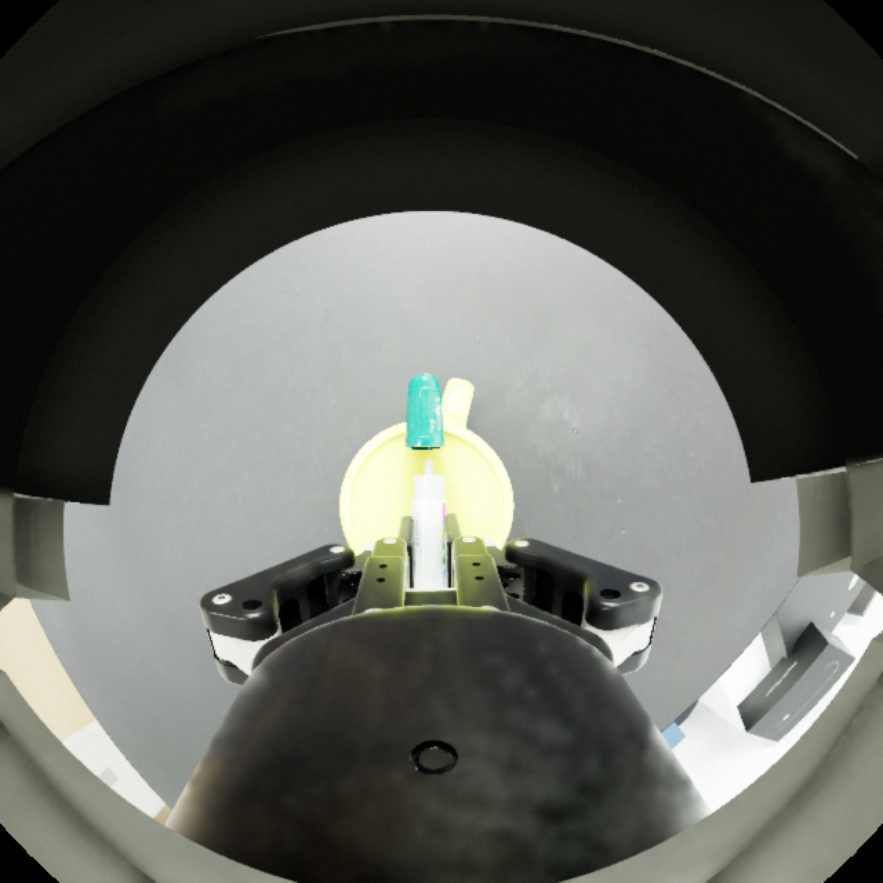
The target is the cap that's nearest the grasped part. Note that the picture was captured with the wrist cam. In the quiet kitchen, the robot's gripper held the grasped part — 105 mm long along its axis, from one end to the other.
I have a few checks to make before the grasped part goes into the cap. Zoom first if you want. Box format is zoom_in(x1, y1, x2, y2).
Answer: zoom_in(330, 410, 480, 560)
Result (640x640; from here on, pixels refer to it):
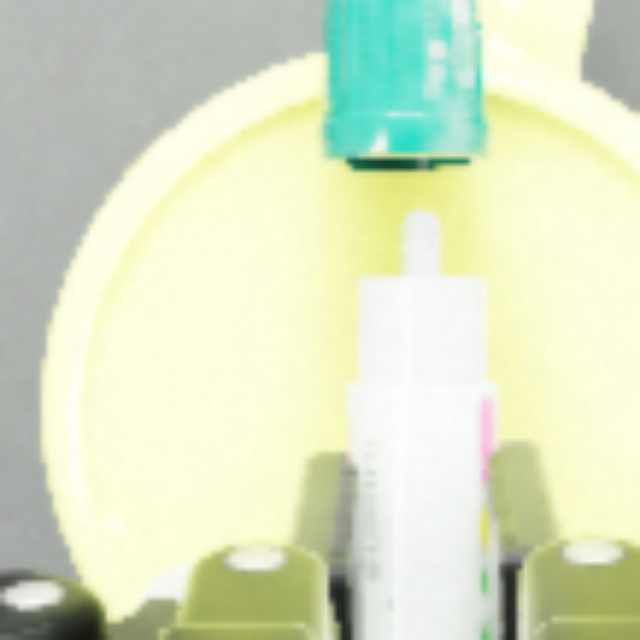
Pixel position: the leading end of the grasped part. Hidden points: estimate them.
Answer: (421, 209)
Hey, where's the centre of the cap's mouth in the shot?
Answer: (405, 162)
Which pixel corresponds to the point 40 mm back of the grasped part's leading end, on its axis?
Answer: (427, 580)
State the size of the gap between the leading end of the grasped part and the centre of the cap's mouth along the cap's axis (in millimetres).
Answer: 5 mm
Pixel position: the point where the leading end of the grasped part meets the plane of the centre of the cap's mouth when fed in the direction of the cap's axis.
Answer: (420, 164)
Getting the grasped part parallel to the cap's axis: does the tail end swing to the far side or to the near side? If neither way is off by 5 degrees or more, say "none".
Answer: none
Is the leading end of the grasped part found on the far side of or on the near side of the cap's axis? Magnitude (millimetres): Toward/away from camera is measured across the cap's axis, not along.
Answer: Can't tell exactly from this view: probably between 9 mm to the near side and 17 mm to the far side. I'd look again from closer, or from another side.
